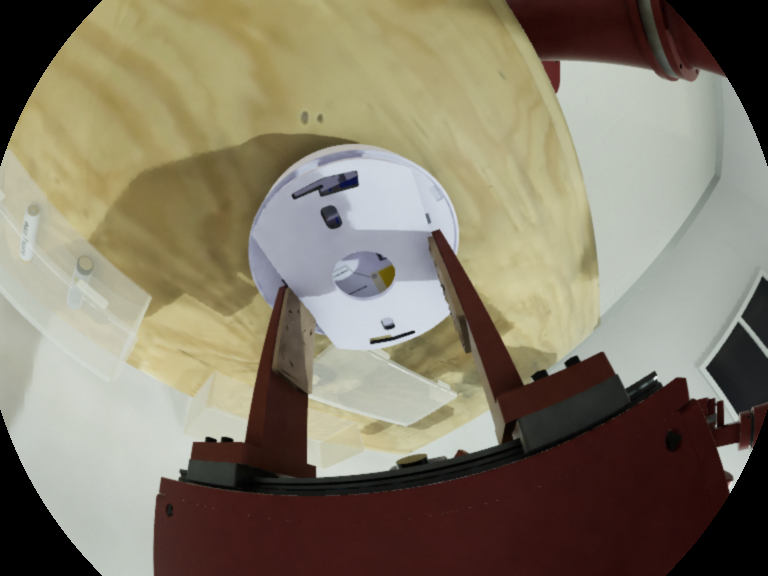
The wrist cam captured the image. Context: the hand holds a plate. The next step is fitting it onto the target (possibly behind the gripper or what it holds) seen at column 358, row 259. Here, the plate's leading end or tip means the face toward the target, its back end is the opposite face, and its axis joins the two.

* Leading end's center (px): (363, 275)
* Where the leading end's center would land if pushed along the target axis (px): (358, 257)
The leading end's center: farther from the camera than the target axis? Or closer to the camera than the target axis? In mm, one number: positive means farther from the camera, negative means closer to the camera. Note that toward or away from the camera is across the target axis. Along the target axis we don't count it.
-1
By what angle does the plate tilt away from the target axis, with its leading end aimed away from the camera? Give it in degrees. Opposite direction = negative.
-2
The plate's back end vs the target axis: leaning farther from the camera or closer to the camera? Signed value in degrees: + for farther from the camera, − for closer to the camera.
+2
